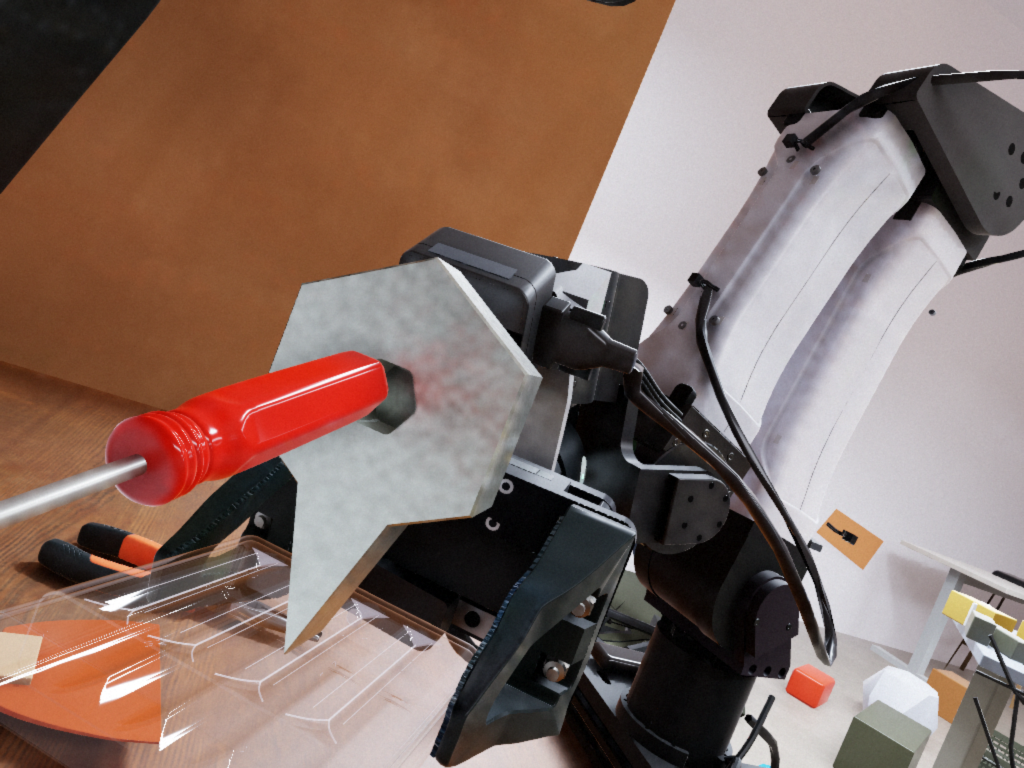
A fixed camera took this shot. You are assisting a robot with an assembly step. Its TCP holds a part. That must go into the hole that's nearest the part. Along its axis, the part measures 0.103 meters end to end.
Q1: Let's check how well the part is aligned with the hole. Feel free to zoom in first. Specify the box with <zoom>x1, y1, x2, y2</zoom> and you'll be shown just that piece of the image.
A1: <zoom>190, 200, 520, 530</zoom>
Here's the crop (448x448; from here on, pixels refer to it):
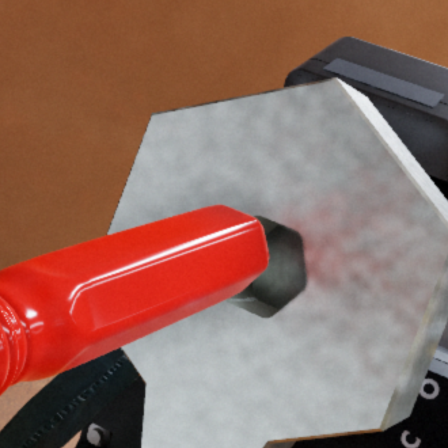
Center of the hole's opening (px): (261, 266)
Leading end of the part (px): (237, 245)
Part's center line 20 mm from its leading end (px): (153, 276)
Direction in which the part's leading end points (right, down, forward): [0.28, -0.18, 0.94]
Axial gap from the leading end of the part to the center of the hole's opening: 1.0 cm
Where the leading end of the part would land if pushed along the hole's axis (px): (267, 248)

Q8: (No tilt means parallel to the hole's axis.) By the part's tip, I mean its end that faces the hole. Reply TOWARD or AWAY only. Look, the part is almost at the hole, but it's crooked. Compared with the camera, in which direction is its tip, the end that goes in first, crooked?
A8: TOWARD

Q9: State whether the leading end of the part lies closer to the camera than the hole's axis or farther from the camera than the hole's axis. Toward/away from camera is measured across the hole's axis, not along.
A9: Closer

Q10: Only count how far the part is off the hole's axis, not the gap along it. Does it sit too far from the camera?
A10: No.
